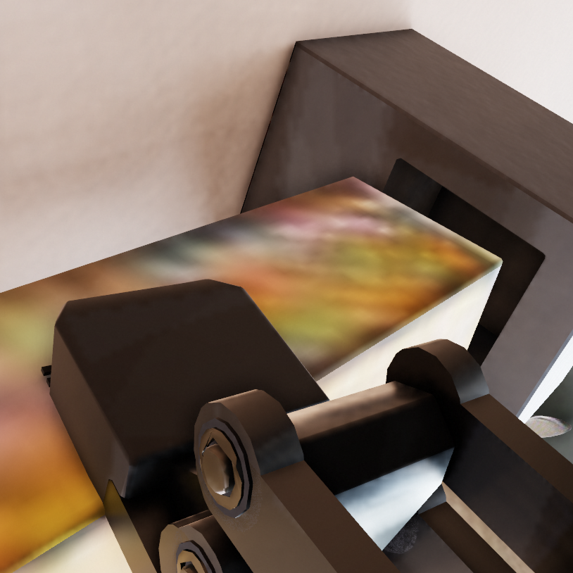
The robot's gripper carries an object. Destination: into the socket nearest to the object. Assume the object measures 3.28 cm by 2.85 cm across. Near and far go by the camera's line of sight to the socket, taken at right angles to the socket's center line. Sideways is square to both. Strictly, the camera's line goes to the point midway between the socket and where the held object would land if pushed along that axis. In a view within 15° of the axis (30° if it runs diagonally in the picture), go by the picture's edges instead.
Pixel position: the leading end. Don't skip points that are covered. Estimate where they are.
(394, 304)

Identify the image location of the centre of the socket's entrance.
(428, 284)

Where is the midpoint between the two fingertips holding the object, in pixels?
(98, 446)

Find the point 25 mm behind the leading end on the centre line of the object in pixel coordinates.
(292, 363)

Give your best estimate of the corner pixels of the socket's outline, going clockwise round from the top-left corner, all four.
(397, 156), (546, 255), (457, 406), (331, 308)

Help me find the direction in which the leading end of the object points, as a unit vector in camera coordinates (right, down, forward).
[0.58, -0.27, 0.77]

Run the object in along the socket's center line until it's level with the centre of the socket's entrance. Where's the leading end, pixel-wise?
(425, 285)

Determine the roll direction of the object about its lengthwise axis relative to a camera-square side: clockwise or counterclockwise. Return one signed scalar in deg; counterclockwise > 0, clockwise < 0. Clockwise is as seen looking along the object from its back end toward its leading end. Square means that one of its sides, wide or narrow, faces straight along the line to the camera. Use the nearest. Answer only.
35

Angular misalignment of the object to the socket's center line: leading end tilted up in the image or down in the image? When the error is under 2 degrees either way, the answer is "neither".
neither

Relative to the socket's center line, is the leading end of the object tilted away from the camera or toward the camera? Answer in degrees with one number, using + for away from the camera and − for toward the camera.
-1

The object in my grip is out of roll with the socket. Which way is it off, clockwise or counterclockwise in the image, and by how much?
Counterclockwise, by 7°.
